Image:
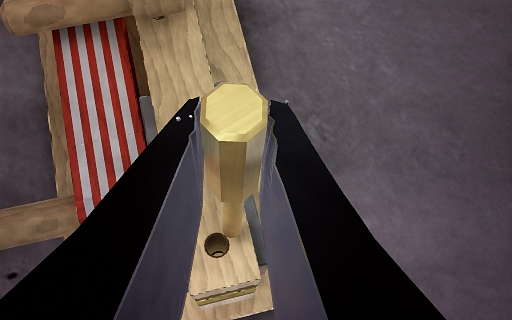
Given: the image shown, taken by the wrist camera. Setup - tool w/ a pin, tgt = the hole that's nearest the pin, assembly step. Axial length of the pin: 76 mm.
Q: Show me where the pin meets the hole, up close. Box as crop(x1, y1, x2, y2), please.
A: crop(180, 170, 280, 270)
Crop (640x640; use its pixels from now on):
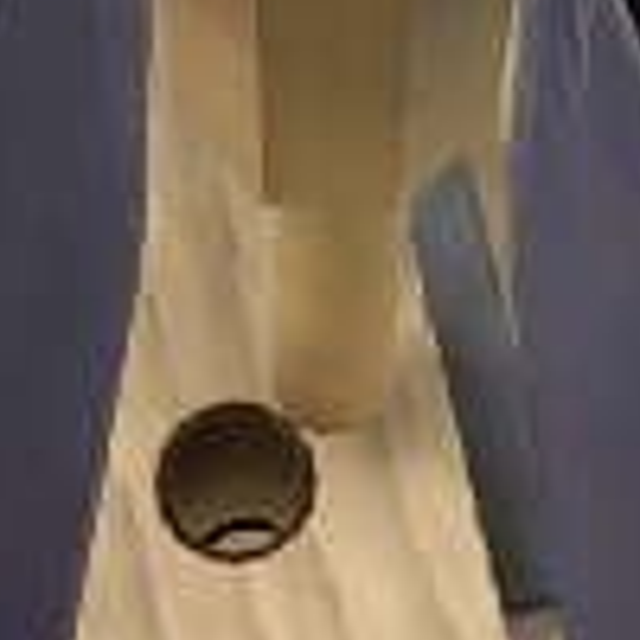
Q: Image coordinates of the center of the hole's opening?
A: [235, 480]
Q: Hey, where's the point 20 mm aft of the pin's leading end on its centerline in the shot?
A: [333, 254]
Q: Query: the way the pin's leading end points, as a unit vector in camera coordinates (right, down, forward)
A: [-0.05, 0.40, 0.92]
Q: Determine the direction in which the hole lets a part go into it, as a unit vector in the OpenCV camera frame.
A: [-0.05, 0.34, 0.94]
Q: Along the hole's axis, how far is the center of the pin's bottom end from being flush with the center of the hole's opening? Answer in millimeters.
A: Can't tell exactly from nearly end-on: about 0 to 9 mm. A look from the side would help.
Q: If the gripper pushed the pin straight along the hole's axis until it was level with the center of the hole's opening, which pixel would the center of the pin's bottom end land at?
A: [330, 386]
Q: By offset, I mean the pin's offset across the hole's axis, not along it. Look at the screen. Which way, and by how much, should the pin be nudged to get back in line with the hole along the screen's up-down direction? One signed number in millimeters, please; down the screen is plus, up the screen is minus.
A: +4.6 mm
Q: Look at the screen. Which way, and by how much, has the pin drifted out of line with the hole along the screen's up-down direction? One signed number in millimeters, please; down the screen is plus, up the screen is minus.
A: -4.6 mm
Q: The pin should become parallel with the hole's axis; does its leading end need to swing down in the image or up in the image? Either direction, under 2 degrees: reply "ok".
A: up
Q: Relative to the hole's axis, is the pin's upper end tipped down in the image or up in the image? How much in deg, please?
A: 3 degrees up
